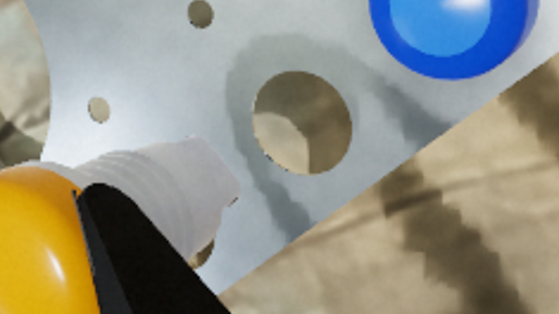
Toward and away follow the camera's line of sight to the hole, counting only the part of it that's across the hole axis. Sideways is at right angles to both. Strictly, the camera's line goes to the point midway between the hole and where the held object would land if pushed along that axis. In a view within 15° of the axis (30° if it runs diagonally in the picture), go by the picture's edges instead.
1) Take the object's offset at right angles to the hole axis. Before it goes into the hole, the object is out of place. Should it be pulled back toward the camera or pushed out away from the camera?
Pushed out

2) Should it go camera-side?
No.
